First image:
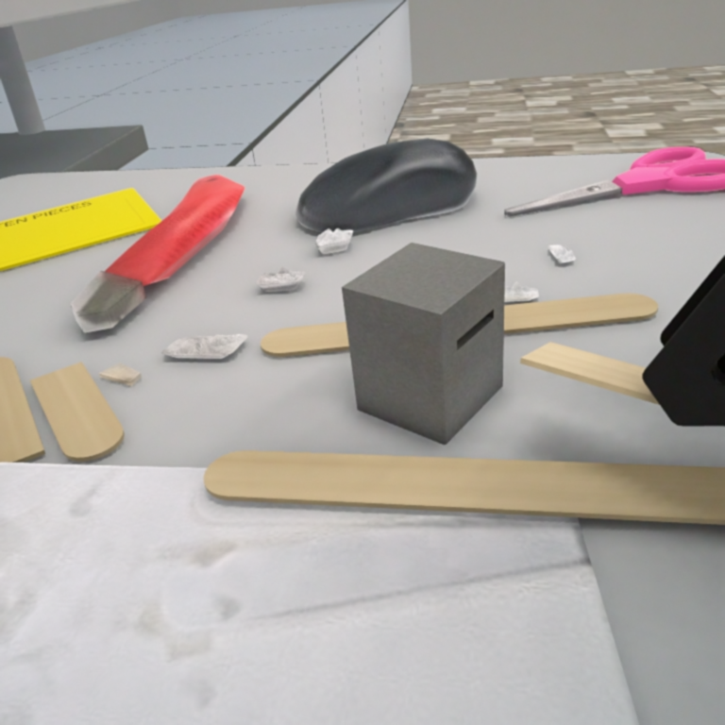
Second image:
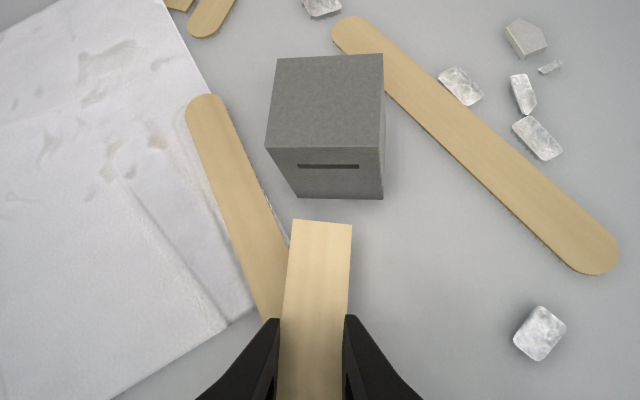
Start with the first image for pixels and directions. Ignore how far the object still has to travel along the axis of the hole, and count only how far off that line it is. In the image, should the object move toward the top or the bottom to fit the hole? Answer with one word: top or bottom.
top
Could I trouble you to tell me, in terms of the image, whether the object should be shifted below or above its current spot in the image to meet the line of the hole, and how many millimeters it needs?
Above, 1.7 mm
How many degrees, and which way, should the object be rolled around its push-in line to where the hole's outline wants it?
15° counterclockwise.
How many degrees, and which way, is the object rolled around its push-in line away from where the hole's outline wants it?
15° clockwise.
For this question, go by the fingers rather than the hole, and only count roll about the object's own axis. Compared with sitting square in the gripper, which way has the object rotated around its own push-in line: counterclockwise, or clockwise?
It has rotated clockwise, by 4 degrees.
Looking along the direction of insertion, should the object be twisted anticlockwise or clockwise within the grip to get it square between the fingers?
anticlockwise
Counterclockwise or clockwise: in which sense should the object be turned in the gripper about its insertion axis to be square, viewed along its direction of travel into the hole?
Counterclockwise
